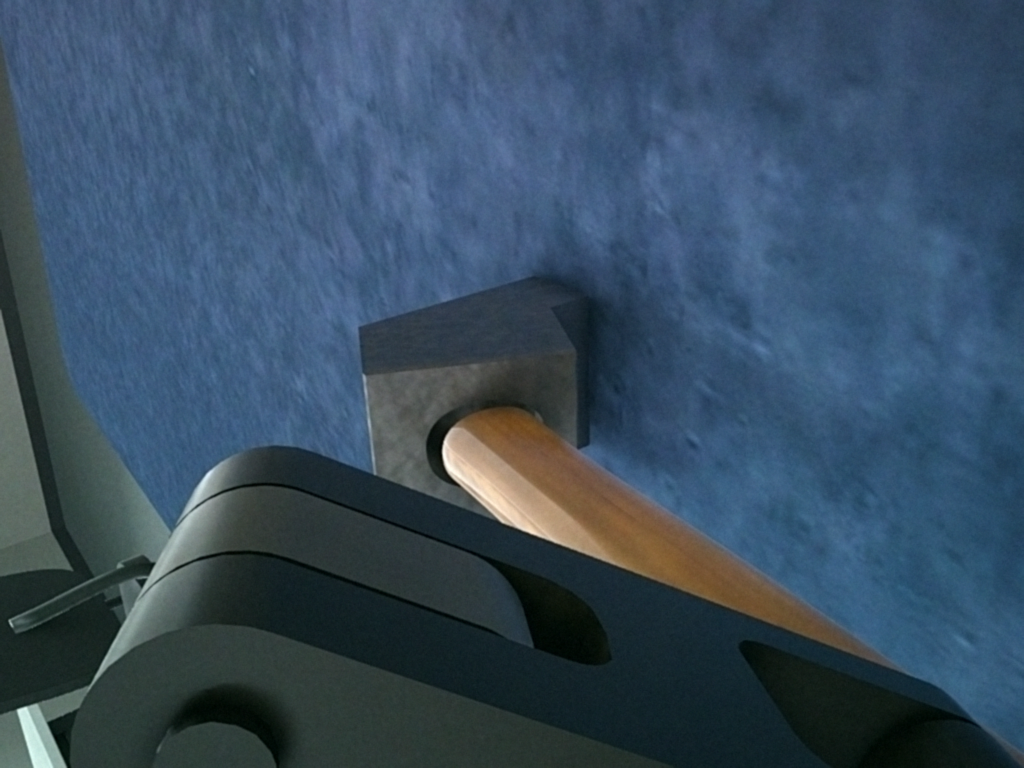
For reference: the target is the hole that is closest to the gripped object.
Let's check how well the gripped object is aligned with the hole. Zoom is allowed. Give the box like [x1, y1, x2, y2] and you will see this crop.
[270, 290, 700, 720]
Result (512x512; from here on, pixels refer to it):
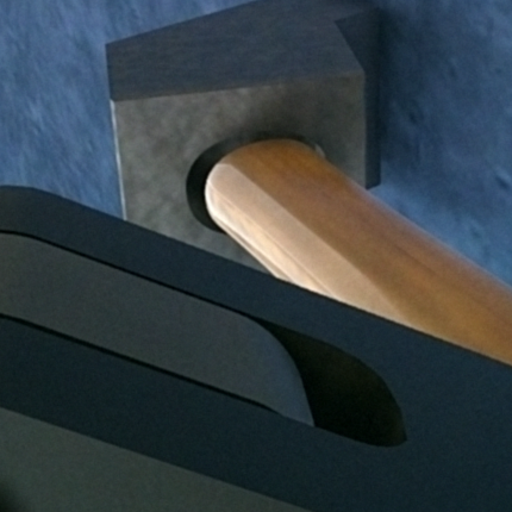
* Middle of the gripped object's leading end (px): [262, 184]
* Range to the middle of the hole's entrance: 26.9 cm
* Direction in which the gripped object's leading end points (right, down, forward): [-0.34, -0.22, 0.91]
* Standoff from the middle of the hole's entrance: 5.3 mm
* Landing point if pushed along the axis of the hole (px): [259, 173]
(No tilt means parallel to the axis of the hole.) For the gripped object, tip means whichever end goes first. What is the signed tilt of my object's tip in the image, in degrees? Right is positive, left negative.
-13°
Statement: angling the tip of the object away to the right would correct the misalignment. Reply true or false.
true
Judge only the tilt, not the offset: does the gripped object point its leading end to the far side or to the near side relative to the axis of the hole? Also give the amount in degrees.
Far side, 7°
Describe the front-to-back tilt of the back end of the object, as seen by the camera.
Leaning toward the camera
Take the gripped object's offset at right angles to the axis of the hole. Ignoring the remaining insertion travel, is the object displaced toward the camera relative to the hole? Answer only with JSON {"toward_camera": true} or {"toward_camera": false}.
{"toward_camera": true}
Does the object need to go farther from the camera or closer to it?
Farther from the camera, by 2.5 mm.
